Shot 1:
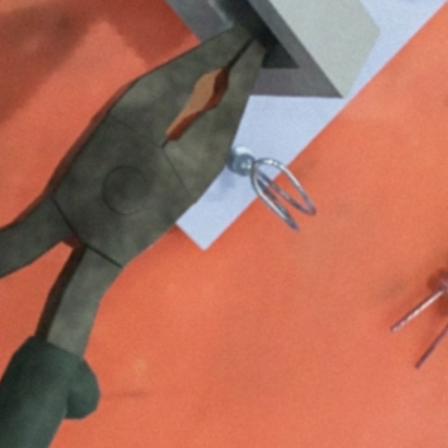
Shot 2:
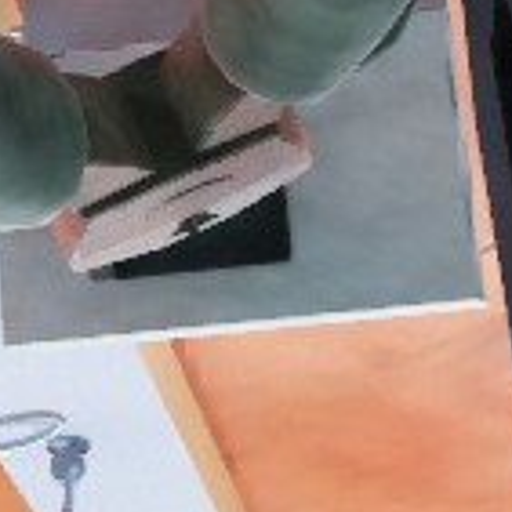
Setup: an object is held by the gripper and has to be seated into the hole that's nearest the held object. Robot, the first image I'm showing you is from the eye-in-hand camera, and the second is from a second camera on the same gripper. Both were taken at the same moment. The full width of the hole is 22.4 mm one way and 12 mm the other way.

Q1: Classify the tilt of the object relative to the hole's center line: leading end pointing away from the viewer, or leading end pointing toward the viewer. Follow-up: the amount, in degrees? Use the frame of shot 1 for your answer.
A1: 1.4 degrees away
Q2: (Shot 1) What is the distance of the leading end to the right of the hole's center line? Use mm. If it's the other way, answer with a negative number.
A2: -0.4
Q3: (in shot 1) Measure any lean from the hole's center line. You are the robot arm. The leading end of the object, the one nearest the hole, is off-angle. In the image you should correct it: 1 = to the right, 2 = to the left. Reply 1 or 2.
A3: 2
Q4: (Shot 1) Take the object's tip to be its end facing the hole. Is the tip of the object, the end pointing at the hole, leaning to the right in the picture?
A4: Yes
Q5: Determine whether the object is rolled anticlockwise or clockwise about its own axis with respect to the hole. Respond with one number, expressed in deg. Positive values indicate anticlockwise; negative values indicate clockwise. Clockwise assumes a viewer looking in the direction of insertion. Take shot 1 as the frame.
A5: 18.8
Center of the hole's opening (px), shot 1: (253, 34)
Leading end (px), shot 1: (249, 38)
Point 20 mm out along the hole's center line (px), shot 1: (208, 106)
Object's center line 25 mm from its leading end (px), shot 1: (177, 120)
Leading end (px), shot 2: (185, 214)
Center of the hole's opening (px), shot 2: (184, 216)
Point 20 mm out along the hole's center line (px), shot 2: (152, 201)
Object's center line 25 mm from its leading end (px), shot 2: (175, 176)
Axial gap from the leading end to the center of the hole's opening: 1.5 mm
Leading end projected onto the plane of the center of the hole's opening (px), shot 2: (188, 215)
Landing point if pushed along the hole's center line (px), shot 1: (252, 33)
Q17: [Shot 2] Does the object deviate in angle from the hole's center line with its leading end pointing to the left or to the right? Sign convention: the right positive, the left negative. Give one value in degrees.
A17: -6.7
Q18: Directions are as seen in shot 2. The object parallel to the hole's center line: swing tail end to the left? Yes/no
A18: Yes
